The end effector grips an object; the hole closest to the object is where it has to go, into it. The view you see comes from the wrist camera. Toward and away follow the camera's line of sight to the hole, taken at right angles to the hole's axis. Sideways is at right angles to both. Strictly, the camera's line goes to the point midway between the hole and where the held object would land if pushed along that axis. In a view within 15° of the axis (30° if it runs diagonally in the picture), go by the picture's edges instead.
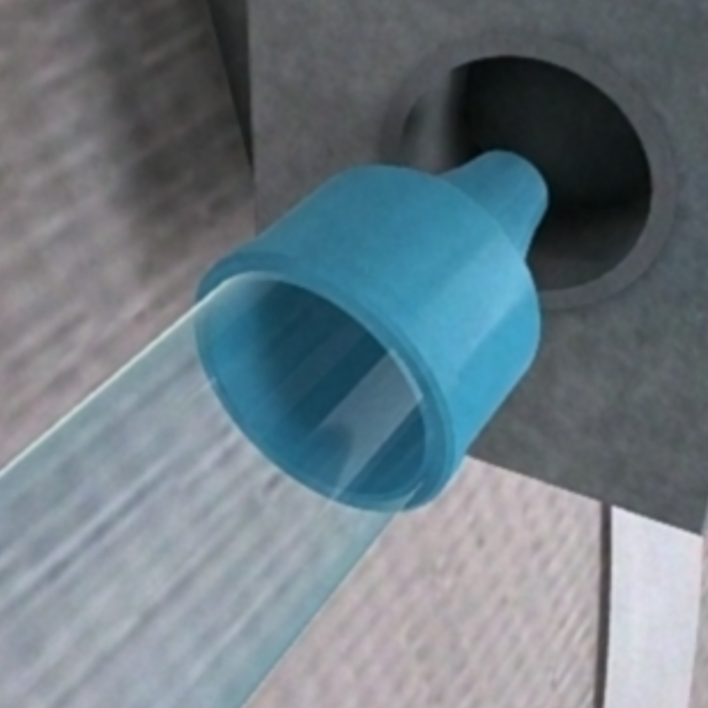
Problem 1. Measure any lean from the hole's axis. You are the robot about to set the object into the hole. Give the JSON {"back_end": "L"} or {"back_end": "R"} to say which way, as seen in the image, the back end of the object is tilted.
{"back_end": "L"}
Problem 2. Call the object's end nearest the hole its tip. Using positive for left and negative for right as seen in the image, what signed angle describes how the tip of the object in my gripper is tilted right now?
-4°
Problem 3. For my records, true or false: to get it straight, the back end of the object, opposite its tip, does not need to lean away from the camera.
True
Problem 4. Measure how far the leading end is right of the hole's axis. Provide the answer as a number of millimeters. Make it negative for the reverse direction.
-0.2
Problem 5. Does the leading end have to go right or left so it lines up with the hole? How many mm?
right, 0.2 mm
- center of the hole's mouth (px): (518, 178)
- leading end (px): (511, 185)
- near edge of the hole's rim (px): (592, 83)
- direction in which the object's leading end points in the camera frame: [0.61, -0.50, 0.62]
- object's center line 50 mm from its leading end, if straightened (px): (348, 391)
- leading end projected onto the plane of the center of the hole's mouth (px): (515, 180)
